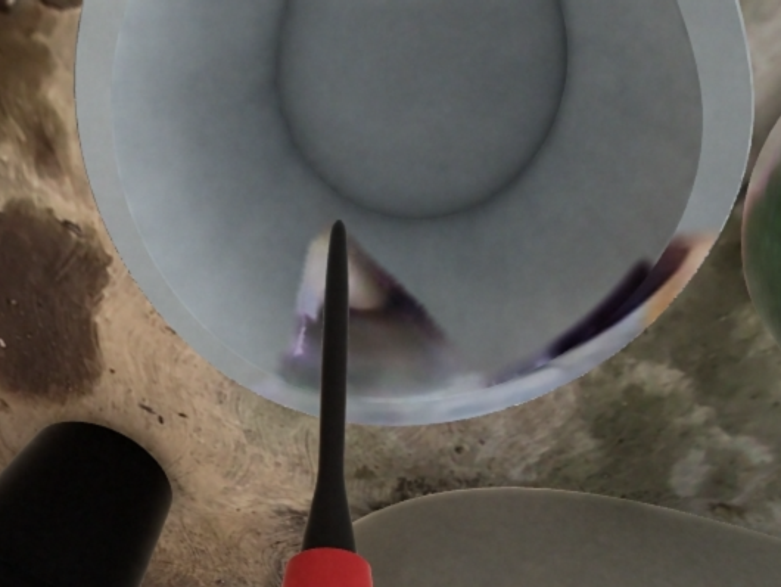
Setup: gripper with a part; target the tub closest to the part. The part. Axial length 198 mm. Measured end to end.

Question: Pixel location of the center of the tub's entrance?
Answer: [382, 183]
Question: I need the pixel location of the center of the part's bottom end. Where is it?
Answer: [338, 223]
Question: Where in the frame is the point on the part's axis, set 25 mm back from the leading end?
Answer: [337, 271]
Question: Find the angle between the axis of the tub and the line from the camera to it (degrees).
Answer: 22
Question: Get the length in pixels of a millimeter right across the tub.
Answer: 2.8
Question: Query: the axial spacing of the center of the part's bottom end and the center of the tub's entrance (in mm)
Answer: 17
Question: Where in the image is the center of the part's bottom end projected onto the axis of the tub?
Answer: [375, 202]
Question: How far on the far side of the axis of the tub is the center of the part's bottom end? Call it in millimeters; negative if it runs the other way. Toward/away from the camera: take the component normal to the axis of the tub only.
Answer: 13
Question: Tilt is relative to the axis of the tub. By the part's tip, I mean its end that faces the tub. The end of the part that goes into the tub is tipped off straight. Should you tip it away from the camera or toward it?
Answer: away
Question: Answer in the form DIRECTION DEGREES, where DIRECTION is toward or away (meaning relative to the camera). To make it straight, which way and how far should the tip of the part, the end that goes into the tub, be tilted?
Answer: away 10
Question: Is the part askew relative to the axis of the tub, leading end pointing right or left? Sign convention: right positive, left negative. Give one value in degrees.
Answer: -13
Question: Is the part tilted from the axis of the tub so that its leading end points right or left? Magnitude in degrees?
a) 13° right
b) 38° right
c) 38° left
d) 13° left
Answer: d
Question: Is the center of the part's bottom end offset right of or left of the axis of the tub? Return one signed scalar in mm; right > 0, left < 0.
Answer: -9
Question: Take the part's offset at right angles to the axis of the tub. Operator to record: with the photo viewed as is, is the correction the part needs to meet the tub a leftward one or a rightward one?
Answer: Rightward
